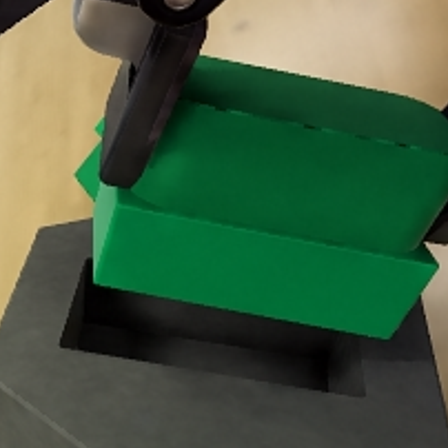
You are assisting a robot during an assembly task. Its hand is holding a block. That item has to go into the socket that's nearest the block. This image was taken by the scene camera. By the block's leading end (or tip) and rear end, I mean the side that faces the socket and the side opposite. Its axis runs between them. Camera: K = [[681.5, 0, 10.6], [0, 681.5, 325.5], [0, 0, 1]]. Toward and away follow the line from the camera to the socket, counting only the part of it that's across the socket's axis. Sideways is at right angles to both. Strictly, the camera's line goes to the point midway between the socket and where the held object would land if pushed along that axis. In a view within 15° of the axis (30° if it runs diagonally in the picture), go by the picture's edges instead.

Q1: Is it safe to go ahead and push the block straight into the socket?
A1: No. Tilt the block's rear end 10 degrees left and 7 degrees to the near side, pivoting on its leading end. Roll it 10 degrees clockwise, as seen from its rear end. Shift the block 2.1 mm left and 3.0 mm to the near side. Then push it straight in.

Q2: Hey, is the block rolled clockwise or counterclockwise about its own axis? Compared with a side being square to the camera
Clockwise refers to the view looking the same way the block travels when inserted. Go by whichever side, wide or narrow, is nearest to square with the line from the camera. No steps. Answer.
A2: counterclockwise

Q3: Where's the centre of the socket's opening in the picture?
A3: (209, 319)

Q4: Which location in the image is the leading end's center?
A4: (231, 269)

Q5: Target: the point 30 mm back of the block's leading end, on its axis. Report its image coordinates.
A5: (287, 145)

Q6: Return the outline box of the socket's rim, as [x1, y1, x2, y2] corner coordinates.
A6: [57, 257, 366, 398]

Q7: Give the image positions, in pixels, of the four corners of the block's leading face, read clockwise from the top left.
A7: (93, 207), (348, 256), (391, 340), (92, 284)

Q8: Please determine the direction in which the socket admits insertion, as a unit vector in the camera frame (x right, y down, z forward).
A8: [0.04, 0.72, 0.70]

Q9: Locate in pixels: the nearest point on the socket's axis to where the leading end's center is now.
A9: (219, 275)

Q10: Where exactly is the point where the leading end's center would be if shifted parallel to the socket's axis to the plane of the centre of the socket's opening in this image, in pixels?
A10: (220, 313)

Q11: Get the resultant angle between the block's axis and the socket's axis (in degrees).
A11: 12 degrees
